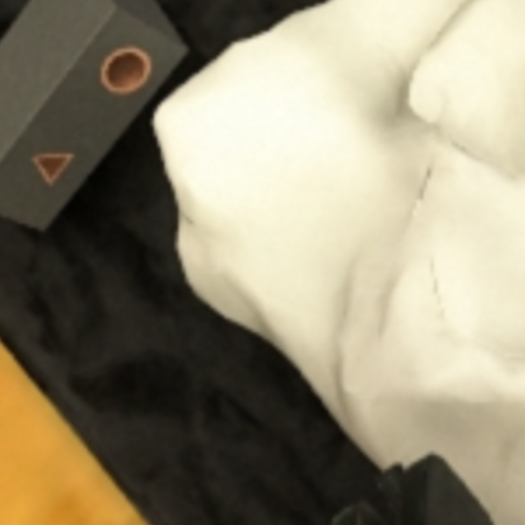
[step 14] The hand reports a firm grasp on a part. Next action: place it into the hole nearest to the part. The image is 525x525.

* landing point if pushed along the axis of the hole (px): (137, 69)
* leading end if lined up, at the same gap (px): (372, 474)
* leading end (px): (386, 469)
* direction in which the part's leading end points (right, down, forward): [-0.52, -0.84, 0.16]
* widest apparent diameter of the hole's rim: 41 px
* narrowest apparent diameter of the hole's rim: 34 px
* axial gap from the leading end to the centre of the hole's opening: 140.0 mm

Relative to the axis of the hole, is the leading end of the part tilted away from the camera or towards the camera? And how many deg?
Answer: Unclear from this view: somewhere between 49.0 degrees towards and 15.0 degrees towards. A closer look or another angle would help.
